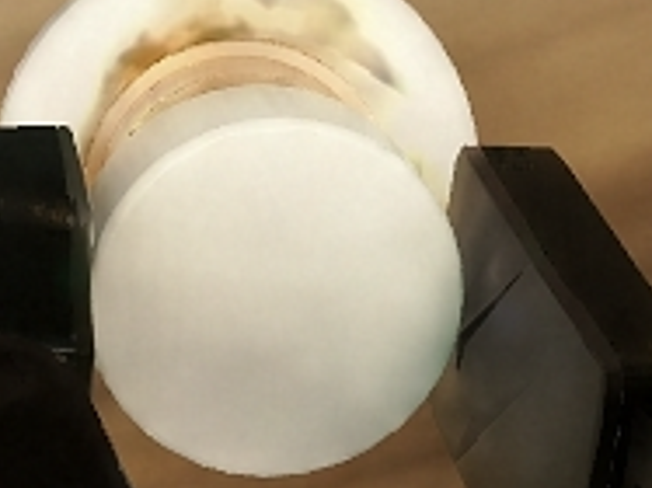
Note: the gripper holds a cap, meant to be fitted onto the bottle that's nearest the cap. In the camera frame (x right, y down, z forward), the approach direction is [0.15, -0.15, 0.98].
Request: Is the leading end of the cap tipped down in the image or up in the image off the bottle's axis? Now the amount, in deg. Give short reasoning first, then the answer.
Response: Leading end at (252, 262)
10 mm back along its center line: (272, 298)
If it were straight, that would be at (258, 282)
The difference has a component of 15.3 px down in the image
At about 13.96 px/mm, that's 15.3 / 13.96 = 1.1 mm
Its rear end leans asin(1.1 / 10) = 6° that way, so its leading end points up in the image
Answer: 6° up
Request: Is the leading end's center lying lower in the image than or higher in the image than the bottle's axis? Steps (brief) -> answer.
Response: Leading end at (252, 262), bottle at (243, 208)
Gap along the axis ≈ 8.6 mm
Pushed straight on, it lands at (248, 246)
Its miss has a component of 37.8 px down in the image
Scale that way ≈ 12.61 px/mm
Offset = 37.8 / 12.61 = 3.0 mm
Answer: Lower
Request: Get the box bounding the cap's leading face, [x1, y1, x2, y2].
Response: [71, 84, 435, 432]
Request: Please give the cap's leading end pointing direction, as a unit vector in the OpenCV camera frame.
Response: [0.04, -0.26, 0.96]
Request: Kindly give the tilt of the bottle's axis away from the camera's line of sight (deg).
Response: 7
